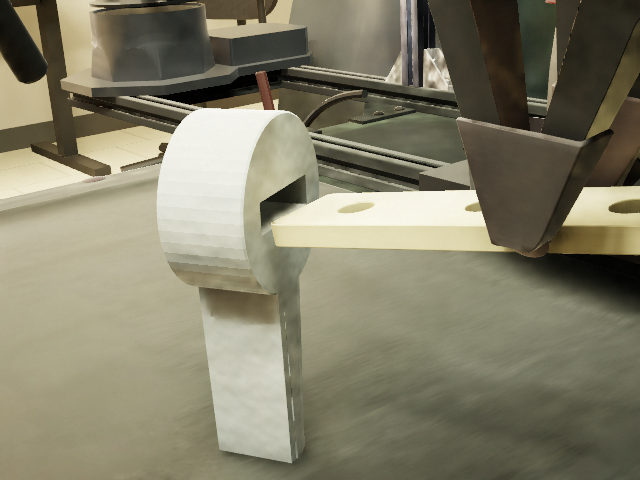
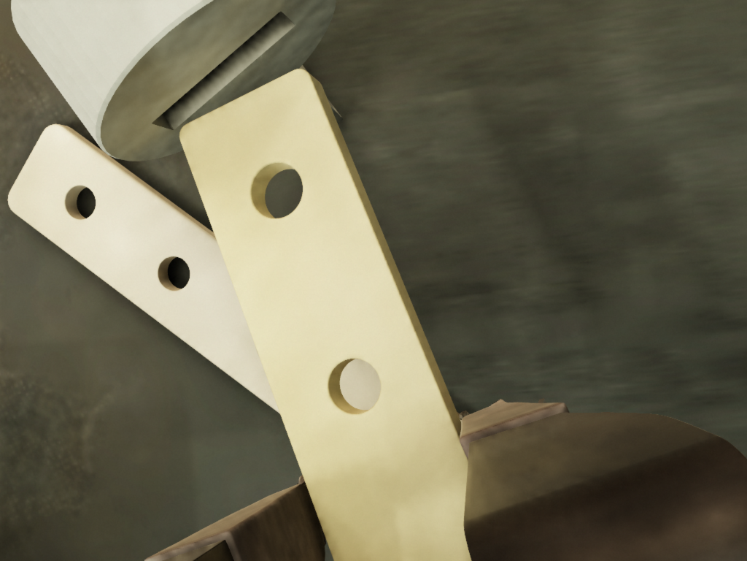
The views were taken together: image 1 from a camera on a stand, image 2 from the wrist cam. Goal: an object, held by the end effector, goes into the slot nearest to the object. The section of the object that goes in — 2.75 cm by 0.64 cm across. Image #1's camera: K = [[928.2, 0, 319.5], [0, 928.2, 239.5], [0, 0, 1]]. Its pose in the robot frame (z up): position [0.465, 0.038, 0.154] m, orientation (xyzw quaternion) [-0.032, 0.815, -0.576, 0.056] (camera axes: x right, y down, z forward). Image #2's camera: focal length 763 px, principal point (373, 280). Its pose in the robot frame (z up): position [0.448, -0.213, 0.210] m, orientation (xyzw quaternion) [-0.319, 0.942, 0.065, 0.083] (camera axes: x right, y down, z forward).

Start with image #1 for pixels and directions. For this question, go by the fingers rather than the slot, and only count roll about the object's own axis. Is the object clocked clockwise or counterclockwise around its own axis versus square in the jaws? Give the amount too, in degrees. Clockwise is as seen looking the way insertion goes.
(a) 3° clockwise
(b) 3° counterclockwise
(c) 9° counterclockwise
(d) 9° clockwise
b
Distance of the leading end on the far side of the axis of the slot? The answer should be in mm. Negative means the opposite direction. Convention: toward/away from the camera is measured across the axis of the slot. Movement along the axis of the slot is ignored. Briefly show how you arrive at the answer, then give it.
Image #1: leading end at (300, 219), slot at (284, 203)
Image #2: leading end at (244, 100), slot at (224, 73)
Let g be the gap along the axis, d the offset away from image #1's camera, and s the offset downward in image #1
s ≈ 4.0 mm
In image #1 it looks 4.6 mm out along the axis: 0.91 g + 0.41 d = 4.6
In image #2 it looks 0.1 mm across the axis (right is positive): 0.99 d - 0.14 s = 0.1
Solving: g = 4.8 mm, d = 0.7 mm
Answer: 0.7
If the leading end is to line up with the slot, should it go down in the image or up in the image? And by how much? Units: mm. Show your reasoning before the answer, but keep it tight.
Leading end at (300, 219), slot at (284, 203)
Gap along the axis ≈ 4.8 mm
Pushed straight in, it lands at (284, 218)
Its miss has a component of 14.6 px down in the image
Scale that way ≈ 3.64 px/mm
Offset = 14.6 / 3.64 = 4.0 mm
Answer: up, 4.0 mm
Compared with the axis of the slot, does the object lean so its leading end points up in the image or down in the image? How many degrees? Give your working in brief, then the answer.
Leading end at (300, 219)
50 mm back along its center line: (462, 219)
If it were straight, that would be at (481, 233)
The difference has a component of 12.5 px up in the image
At about 4.05 px/mm, that's 12.5 / 4.05 = 3.1 mm
Its back end leans asin(3.1 / 50) = 4° that way, so its leading end points down in the image
Answer: down, 4°
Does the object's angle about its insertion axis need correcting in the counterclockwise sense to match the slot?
No.
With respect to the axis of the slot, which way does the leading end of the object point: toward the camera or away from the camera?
away
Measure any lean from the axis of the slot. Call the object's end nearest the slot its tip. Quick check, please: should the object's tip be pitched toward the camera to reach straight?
Yes
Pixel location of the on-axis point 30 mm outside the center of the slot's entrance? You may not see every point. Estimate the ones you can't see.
(388, 211)
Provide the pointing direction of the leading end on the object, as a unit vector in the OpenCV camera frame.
[-0.79, -0.01, 0.61]
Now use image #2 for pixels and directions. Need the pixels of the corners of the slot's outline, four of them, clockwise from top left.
(151, 123), (280, 10), (295, 25), (173, 130)
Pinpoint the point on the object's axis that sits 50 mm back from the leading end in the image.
(342, 355)
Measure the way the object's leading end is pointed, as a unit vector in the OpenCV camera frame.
[-0.36, -0.92, 0.16]
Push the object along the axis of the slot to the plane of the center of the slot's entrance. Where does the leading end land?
(229, 80)
